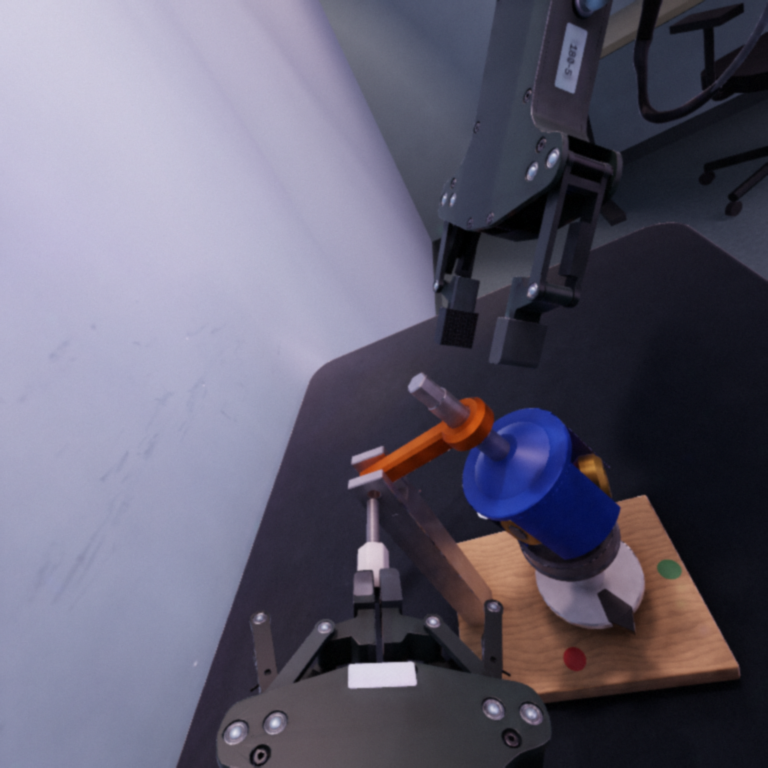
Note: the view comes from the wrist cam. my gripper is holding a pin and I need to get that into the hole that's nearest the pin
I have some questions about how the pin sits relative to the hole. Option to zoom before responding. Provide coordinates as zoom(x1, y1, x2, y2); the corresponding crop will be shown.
zoom(330, 460, 430, 560)
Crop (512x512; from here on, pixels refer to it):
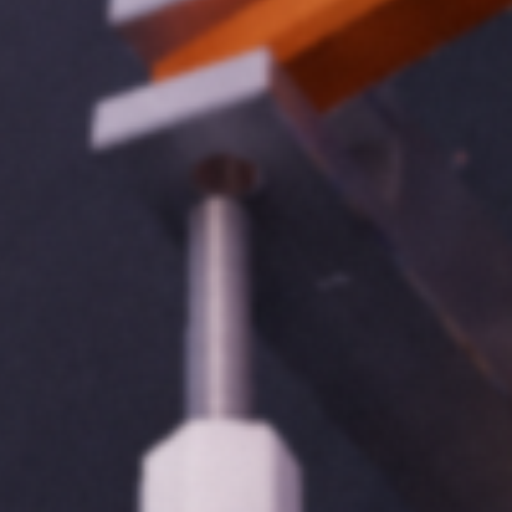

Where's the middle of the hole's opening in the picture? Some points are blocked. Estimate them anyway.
(224, 177)

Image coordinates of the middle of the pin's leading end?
(219, 211)

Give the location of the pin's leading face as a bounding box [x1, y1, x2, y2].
[189, 191, 248, 230]

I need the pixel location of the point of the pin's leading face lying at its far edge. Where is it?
(217, 230)

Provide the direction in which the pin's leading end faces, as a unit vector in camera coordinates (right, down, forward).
[-0.03, -0.58, 0.81]

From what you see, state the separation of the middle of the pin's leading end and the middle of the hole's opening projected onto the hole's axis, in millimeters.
1.3

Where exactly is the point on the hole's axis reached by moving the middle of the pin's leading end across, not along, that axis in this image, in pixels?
(224, 187)

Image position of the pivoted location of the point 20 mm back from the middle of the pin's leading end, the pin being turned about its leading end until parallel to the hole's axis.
(204, 386)

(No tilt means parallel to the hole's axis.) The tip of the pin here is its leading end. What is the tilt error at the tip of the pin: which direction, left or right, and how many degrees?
Left, 4°

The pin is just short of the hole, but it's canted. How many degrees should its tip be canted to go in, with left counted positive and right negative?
-4°

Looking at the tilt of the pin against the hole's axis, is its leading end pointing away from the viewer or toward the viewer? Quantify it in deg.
2 degrees away

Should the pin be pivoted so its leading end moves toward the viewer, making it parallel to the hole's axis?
yes

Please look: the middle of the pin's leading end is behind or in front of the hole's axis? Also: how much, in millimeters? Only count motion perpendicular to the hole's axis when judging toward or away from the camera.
3.7 mm behind

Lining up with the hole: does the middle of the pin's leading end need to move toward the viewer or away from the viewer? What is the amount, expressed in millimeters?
3.7 mm toward
